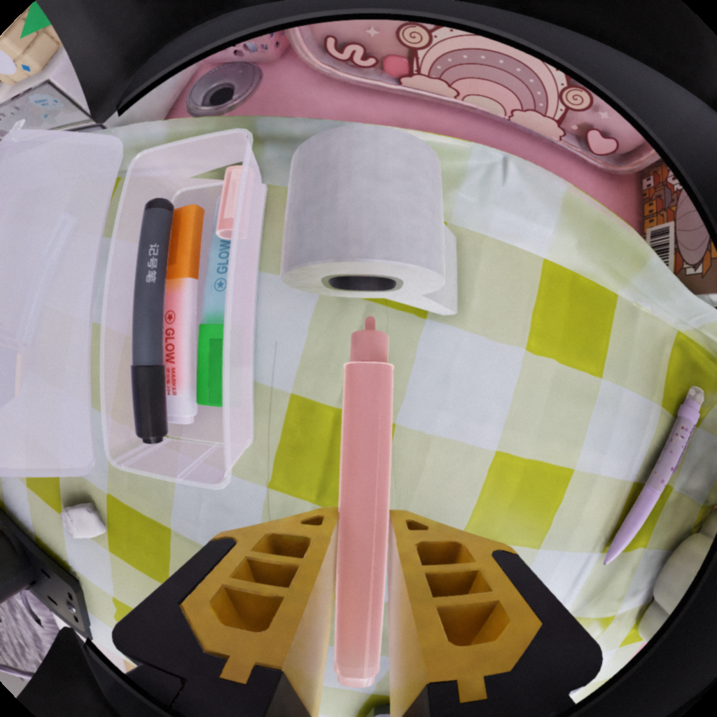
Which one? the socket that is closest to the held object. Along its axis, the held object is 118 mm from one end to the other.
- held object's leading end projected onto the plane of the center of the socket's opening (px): [371, 287]

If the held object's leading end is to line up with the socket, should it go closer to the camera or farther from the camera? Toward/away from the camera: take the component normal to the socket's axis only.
closer

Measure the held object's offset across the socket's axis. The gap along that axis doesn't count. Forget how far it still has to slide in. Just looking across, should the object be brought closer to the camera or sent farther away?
closer

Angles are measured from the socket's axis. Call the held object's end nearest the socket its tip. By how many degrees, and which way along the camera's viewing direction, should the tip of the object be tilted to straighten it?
15° toward the camera
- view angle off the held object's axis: 68 deg
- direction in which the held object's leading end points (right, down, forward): [0.04, -0.97, 0.25]
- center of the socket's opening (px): [362, 284]
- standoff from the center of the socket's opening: 9.0 mm
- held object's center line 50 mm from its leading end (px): [364, 486]
